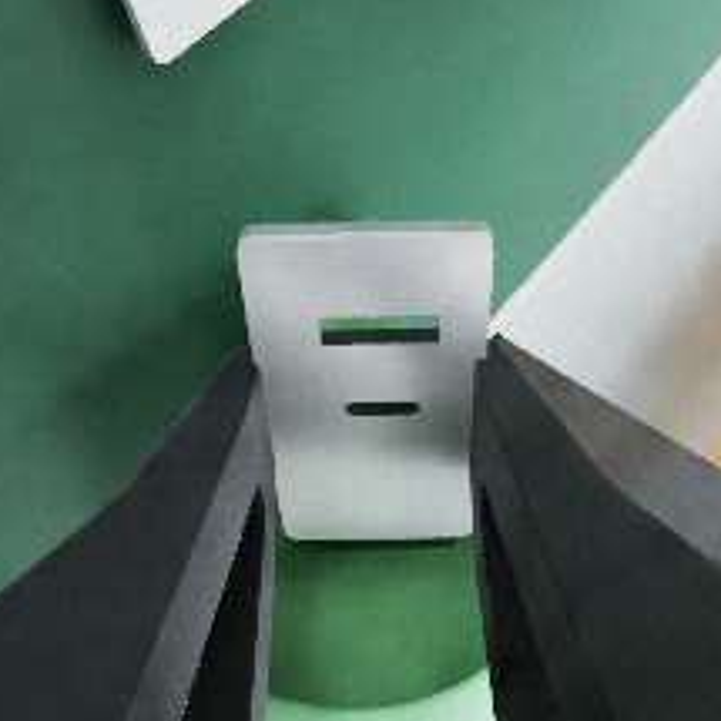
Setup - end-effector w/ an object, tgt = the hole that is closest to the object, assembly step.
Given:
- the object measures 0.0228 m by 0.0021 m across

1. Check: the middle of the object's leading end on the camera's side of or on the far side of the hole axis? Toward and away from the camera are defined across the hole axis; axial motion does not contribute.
camera's side
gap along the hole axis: 2.7 mm
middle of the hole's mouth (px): [355, 533]
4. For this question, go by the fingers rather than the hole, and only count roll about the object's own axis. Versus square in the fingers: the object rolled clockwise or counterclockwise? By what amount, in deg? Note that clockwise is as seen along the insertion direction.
0 degrees
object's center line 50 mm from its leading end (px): [364, 237]
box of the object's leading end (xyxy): [286, 522, 472, 540]
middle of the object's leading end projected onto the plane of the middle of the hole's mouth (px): [379, 543]
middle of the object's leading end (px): [379, 532]
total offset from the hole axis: 3.3 mm
